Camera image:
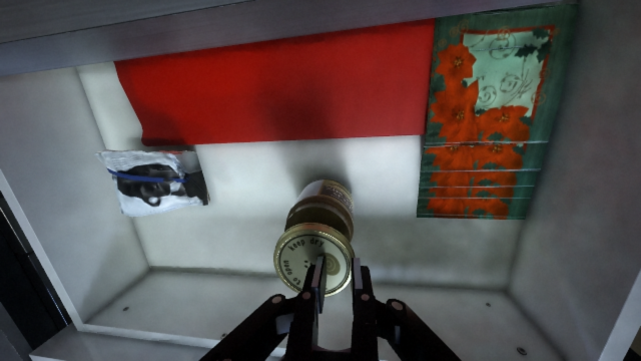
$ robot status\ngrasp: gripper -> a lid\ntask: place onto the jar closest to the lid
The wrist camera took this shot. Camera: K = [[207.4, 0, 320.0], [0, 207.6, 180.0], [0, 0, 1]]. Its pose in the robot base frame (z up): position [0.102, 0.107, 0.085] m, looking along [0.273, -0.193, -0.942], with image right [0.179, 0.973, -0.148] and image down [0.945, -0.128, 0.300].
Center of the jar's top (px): [316, 237]
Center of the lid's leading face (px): [314, 258]
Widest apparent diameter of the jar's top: 67 px
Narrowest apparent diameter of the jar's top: 57 px
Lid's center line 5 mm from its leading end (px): [313, 262]
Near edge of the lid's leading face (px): [324, 224]
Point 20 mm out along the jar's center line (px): [312, 249]
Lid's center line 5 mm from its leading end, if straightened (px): [313, 262]
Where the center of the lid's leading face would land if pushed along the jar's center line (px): [318, 243]

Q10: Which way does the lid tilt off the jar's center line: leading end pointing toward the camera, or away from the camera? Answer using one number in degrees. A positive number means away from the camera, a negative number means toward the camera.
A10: 1

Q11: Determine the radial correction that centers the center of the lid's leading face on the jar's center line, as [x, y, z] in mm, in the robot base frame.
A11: [-7.6, -0.5, 0.0]

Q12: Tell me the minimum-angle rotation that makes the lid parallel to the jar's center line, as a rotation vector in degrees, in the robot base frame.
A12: [0, 0, 0]

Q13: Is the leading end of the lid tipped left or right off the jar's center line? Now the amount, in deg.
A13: 0°

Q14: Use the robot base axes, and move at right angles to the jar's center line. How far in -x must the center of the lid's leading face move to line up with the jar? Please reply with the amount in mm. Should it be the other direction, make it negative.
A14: 8

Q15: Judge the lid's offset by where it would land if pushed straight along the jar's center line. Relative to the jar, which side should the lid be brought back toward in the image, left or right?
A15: Left

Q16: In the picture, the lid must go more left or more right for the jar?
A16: More left

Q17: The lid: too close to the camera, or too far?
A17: Too far

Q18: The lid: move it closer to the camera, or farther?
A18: Closer

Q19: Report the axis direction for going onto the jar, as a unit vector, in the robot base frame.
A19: [0.00, 0.00, -1.00]
